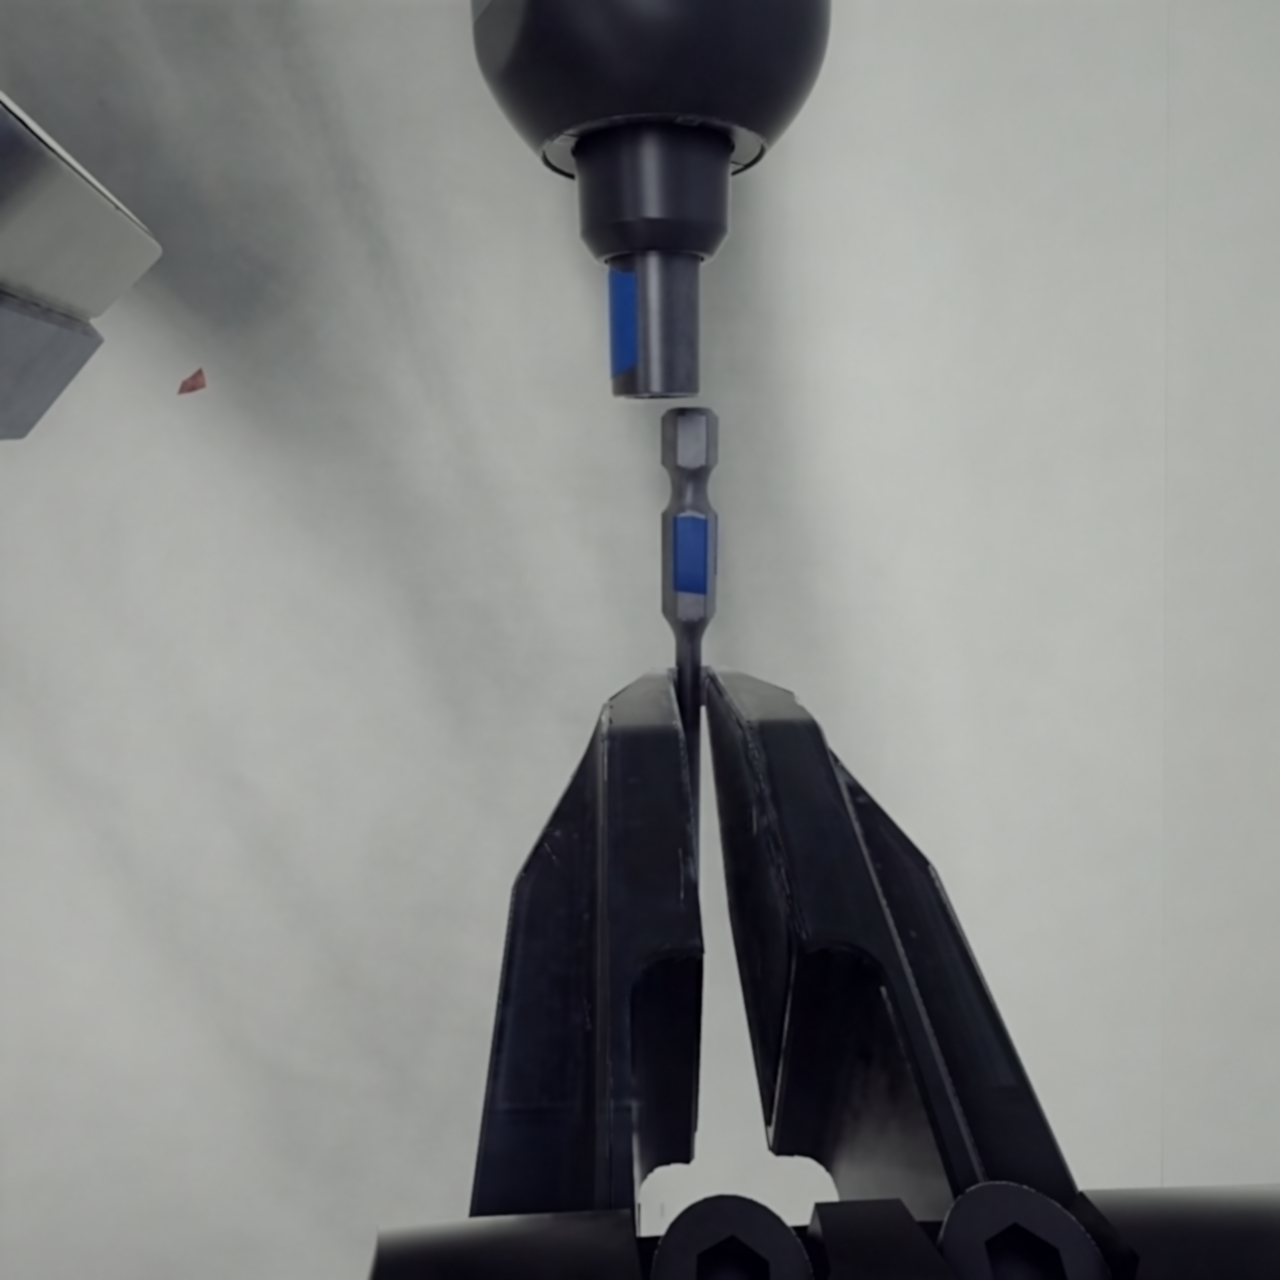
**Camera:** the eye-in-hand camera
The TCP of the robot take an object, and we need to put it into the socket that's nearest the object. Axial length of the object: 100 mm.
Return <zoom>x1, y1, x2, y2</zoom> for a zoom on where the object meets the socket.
<zoom>520, 330, 830, 640</zoom>
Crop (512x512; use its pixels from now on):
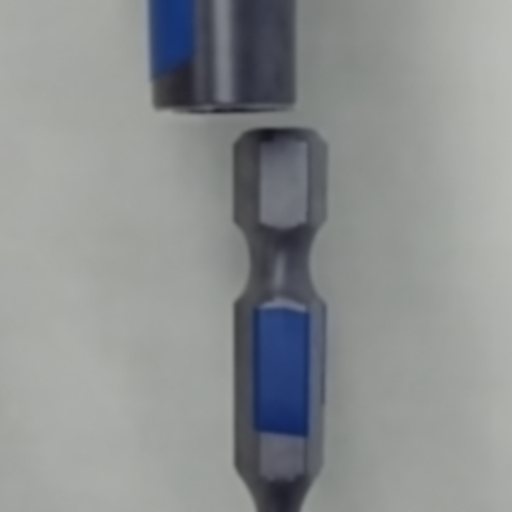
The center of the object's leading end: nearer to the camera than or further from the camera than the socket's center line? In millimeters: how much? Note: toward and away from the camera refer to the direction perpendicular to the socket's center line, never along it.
Can't tell exactly from this view: probably between 5 mm nearer and 9 mm further. A closer look or another angle would help.
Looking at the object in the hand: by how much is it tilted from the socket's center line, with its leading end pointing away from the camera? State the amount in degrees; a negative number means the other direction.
1.3
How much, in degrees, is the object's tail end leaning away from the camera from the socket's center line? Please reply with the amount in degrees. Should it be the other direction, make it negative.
-1.3
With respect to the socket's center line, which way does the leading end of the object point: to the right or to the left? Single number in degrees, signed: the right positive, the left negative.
0.5
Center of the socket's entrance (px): (225, 111)
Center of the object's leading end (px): (280, 128)
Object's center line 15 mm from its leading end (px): (279, 332)
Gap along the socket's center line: 1 mm
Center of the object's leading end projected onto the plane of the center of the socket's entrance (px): (280, 112)
